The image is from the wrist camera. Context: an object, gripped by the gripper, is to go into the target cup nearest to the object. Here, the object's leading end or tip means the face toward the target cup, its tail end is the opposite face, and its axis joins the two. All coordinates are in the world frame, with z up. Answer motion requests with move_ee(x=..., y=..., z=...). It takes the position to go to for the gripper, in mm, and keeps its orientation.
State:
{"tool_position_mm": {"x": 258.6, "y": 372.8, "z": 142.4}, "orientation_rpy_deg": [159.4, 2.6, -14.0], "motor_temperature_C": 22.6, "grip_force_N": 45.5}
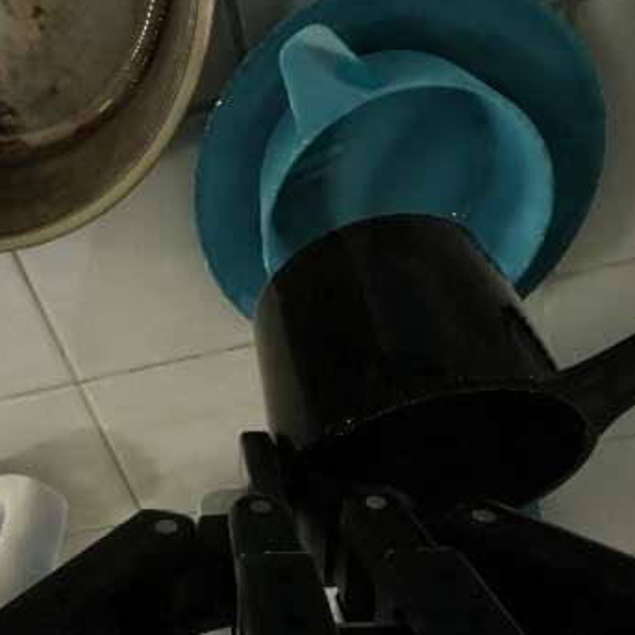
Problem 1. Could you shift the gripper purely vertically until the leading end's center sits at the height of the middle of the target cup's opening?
move_ee(x=258.6, y=372.8, z=106.7)
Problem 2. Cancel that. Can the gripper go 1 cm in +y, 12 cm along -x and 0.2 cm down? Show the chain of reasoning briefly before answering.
Now at {"x": 258.6, "y": 372.8, "z": 142.4}
Move by {"x": -120.0, "y": 10.0, "z": -2.0}
x: 258.6 - 120.0 = 138.6
y: 372.8 + 10.0 = 382.8
z: 142.4 - 2.0 = 140.4
So: move_ee(x=138.6, y=382.8, z=140.4)
